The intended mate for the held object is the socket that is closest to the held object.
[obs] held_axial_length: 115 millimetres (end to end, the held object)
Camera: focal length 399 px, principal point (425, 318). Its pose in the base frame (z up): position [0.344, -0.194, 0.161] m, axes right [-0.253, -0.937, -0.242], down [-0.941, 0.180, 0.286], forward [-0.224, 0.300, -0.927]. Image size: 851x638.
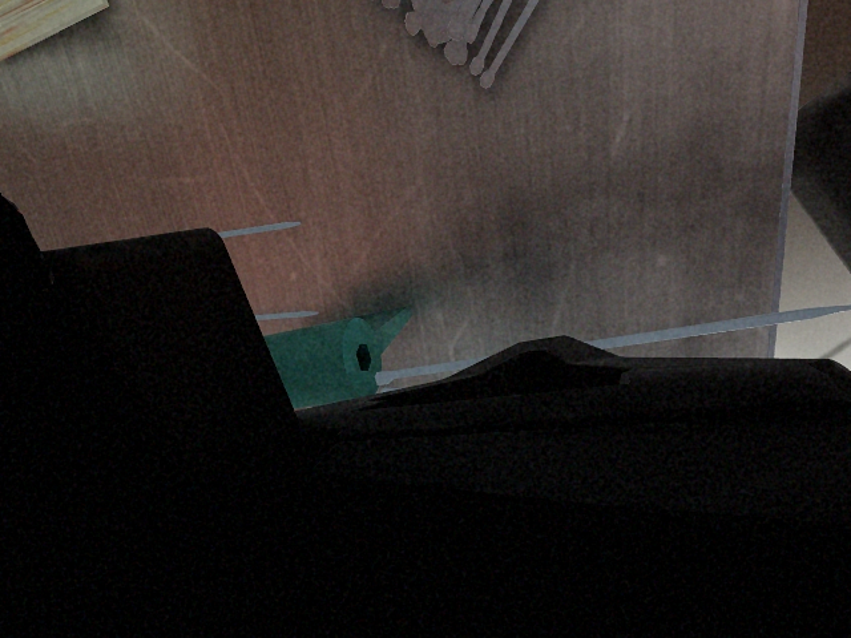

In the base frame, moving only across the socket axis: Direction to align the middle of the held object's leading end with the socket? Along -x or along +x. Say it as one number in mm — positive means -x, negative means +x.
-6.9
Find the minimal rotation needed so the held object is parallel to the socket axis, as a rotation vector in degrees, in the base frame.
[6, 0, -2]
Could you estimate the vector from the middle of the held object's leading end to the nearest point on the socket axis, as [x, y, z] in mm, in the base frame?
[6.9, 0.0, -2.9]
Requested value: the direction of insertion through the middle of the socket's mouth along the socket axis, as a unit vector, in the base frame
[0.00, 1.00, 0.00]
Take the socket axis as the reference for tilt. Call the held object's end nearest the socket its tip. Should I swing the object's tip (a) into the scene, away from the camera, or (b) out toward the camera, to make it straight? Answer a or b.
b
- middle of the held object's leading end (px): (375, 379)
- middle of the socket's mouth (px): (364, 357)
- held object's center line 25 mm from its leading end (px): (447, 368)
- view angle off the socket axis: 63 deg
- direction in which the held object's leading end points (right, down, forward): [-0.90, 0.18, 0.40]
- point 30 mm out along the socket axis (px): (452, 342)
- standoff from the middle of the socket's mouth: 3.2 mm
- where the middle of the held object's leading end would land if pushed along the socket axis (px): (366, 380)
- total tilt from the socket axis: 6 deg
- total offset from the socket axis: 7.5 mm
